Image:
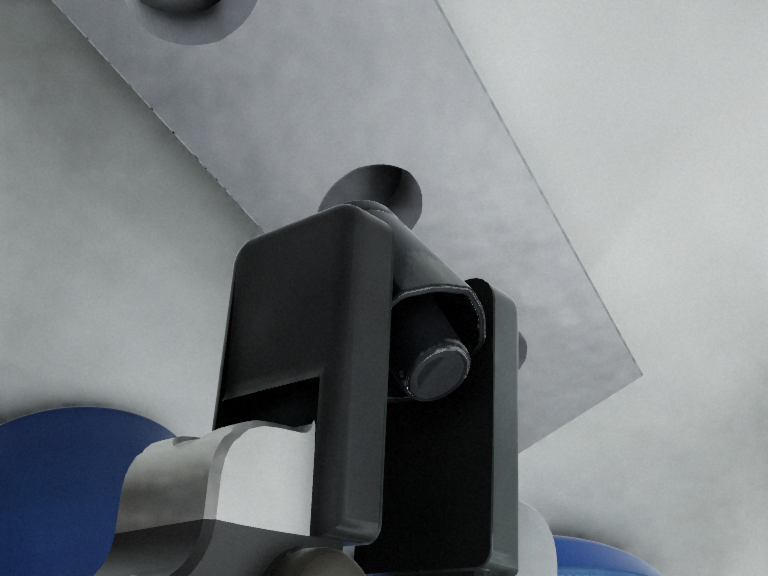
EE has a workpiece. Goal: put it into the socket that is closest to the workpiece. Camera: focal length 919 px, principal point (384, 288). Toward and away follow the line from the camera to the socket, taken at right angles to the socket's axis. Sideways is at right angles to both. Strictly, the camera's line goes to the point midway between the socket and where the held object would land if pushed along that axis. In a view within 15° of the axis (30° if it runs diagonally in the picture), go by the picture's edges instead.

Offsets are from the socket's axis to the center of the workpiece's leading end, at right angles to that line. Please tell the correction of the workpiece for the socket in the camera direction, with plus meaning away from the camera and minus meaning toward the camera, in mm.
+12.0 mm
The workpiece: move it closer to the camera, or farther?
Farther
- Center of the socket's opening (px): (370, 211)
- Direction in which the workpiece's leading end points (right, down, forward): [-0.39, -0.58, 0.72]
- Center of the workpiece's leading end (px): (350, 244)
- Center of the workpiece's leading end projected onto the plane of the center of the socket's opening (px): (314, 172)
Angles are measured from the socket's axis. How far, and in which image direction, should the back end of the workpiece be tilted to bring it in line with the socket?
5° to the left
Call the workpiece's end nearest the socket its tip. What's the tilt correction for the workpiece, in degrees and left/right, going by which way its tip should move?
5° right
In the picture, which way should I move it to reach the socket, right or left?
right
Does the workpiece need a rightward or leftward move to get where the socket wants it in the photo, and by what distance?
Rightward, 5.0 mm
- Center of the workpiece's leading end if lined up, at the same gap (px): (409, 283)
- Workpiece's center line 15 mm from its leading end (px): (393, 309)
